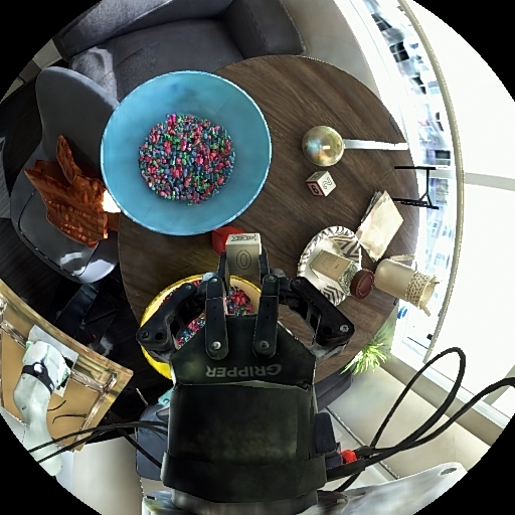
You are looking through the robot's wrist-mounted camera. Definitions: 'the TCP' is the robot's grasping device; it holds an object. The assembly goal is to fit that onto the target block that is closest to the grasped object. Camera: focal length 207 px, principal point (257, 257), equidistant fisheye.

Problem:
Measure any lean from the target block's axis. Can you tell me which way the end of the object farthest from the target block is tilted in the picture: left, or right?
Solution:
Left

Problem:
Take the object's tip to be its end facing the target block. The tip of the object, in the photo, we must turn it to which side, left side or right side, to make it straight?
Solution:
left

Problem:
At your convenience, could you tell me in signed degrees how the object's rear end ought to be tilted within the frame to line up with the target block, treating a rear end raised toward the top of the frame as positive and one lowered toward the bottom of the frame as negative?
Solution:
+5.7°

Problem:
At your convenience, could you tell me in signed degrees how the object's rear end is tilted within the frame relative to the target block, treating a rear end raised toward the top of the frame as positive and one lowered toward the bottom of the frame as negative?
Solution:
-5.7°

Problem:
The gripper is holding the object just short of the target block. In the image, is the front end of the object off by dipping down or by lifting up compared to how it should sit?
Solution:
up

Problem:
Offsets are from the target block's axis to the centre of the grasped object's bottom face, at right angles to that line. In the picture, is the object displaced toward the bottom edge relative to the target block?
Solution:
No

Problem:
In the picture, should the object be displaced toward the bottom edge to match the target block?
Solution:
Yes

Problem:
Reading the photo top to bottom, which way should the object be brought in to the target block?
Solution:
Toward the bottom
